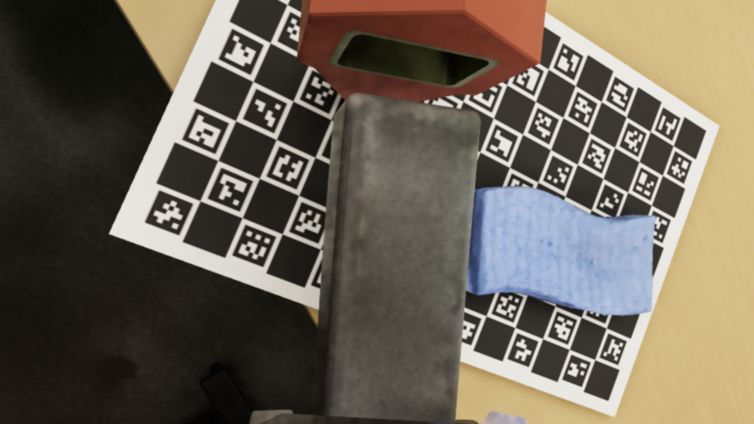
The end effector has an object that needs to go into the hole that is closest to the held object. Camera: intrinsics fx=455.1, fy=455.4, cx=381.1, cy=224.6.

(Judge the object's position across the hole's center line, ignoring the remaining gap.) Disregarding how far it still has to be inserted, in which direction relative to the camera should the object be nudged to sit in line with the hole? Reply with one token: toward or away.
away
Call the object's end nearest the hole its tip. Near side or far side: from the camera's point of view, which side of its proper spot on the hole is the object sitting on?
Near side
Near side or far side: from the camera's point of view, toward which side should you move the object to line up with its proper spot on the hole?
Far side
